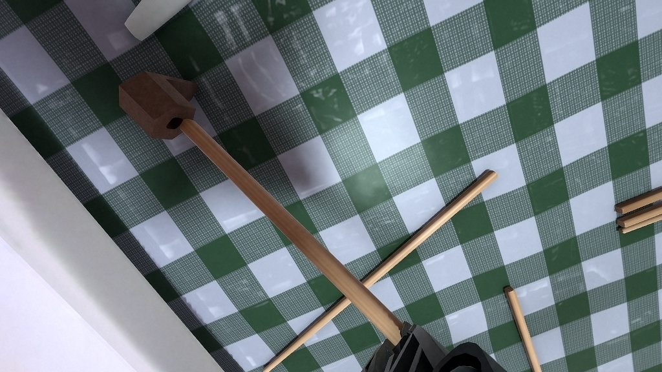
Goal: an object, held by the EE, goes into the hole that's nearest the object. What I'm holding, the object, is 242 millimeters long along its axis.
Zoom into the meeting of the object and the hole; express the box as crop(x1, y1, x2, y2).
crop(150, 80, 250, 180)
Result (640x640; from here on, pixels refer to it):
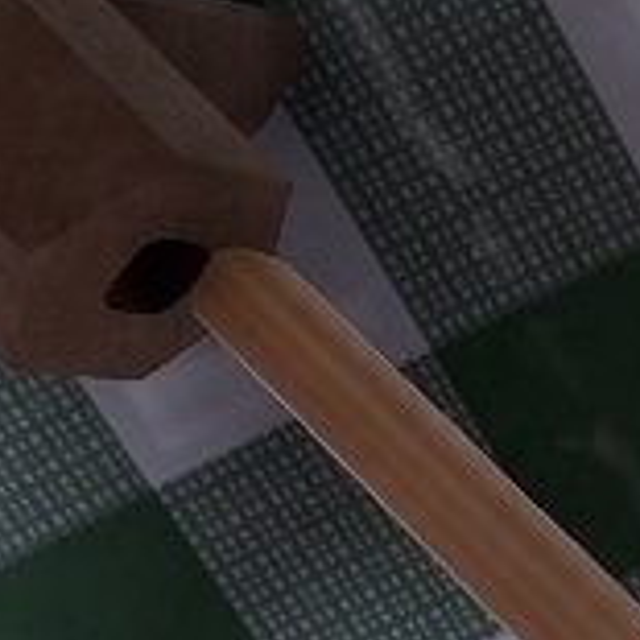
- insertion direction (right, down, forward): [-0.71, -0.71, 0.00]
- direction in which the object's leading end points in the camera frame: [-0.73, -0.63, 0.28]
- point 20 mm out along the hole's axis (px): x=360, y=478
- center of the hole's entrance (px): x=158, y=277
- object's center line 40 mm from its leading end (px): x=591, y=635

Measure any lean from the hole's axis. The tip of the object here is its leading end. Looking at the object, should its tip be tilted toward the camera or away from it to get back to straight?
toward

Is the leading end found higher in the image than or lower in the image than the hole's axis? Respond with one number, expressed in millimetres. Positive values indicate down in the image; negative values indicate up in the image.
-3.4

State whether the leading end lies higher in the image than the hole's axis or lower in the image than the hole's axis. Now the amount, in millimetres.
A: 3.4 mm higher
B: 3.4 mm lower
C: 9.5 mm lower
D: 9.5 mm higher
A
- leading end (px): x=233, y=281
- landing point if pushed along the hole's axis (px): x=196, y=244
